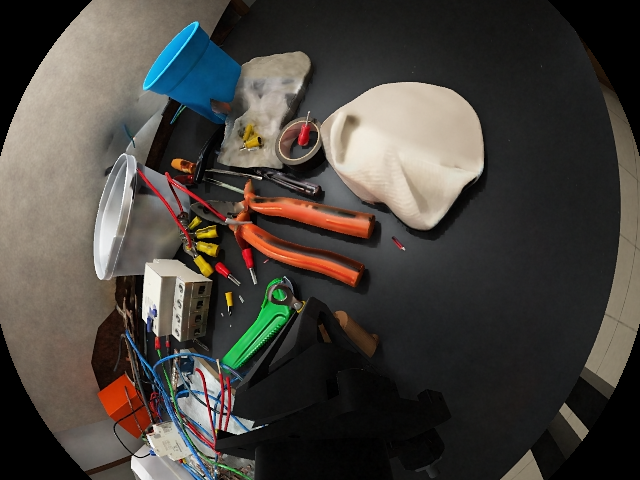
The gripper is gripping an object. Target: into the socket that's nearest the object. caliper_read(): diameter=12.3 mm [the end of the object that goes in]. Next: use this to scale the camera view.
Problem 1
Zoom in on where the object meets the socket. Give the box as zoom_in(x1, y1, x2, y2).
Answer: zoom_in(250, 270, 350, 370)
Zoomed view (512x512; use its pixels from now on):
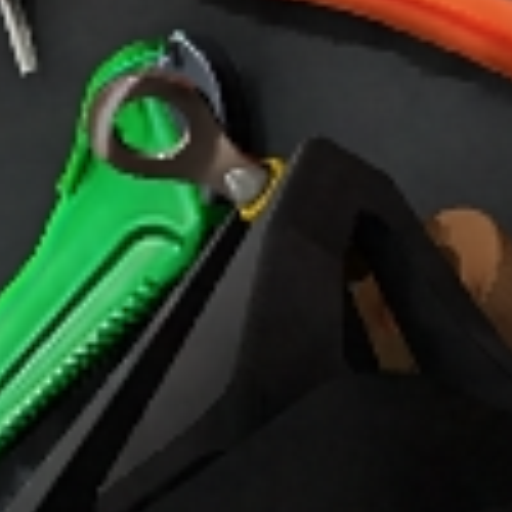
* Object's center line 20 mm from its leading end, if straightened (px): [266, 161]
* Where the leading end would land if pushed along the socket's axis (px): [409, 282]
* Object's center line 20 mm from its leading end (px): [251, 183]
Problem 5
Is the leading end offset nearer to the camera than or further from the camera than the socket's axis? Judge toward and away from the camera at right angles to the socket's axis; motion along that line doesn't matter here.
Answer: Further
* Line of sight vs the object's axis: 60 deg
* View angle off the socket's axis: 58 deg
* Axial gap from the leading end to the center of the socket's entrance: 9.4 mm
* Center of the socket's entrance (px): [417, 288]
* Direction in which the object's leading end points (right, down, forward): [0.76, 0.56, 0.32]
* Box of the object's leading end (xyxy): [338, 207, 394, 285]
